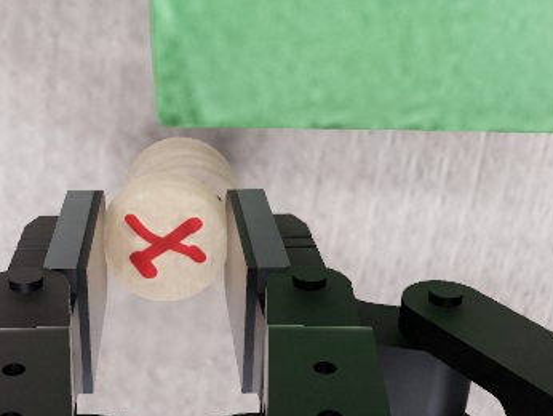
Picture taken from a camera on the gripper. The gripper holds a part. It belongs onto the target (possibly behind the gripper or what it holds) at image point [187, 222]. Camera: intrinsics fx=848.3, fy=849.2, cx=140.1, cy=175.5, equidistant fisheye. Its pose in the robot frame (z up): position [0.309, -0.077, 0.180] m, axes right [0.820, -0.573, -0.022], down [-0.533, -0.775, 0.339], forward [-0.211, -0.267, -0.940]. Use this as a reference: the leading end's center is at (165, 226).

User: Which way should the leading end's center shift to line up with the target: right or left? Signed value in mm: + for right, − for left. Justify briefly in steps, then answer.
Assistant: Leading end at (165, 226), target at (187, 222)
Gap along the axis ≈ 5.9 mm
Pushed straight on, it lands at (165, 215)
Its miss has a component of 22.0 px left
Scale that way ≈ 4.92 px/mm
Offset = 22.0 / 4.92 = 4.5 mm
Final answer: 4.5

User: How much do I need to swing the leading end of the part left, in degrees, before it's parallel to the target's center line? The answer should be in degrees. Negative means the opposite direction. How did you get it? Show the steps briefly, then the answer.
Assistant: Leading end at (165, 226)
10 mm back along its center line: (165, 247)
If it were straight, that would be at (165, 248)
The difference has a component of 0.1 px left
At about 5.39 px/mm, that's 0.1 / 5.39 = 0.0 mm
Its back end leans asin(0.0 / 10) = 0° that way
Final answer: 0

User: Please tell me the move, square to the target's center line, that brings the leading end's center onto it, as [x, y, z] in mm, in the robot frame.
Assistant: [2.8, -4.0, 0.0]

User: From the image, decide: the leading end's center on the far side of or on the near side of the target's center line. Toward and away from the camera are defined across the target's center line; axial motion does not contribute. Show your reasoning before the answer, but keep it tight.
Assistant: Leading end at (165, 226), target at (187, 222)
Gap along the axis ≈ 5.9 mm
Pushed straight on, it lands at (165, 215)
Its miss has a component of 8.6 px to the near side
Scale that way ≈ 4.54 px/mm
Offset = 8.6 / 4.54 = 1.9 mm
Final answer: Near side

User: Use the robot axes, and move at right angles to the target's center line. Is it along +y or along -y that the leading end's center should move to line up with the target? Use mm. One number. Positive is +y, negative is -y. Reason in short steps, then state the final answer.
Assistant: Move right ≈ 4.5 mm, along [0.85, -0.52, 0.00]
Move to the far side ≈ 1.9 mm, along [-0.52, -0.85, 0.00]
y: 4.5 × -0.52 + 1.9 × -0.85 = -4.0 mm
Final answer: -4.0

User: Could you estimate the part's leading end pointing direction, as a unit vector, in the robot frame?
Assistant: [0.00, -0.01, -1.00]

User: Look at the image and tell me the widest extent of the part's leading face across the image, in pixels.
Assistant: 120

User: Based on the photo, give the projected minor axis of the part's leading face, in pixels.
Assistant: 110

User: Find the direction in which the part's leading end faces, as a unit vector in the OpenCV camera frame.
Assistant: [0.02, -0.33, 0.94]

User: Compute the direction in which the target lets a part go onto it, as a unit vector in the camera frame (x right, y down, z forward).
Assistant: [0.02, -0.34, 0.94]

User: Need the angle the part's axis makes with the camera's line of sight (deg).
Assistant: 23
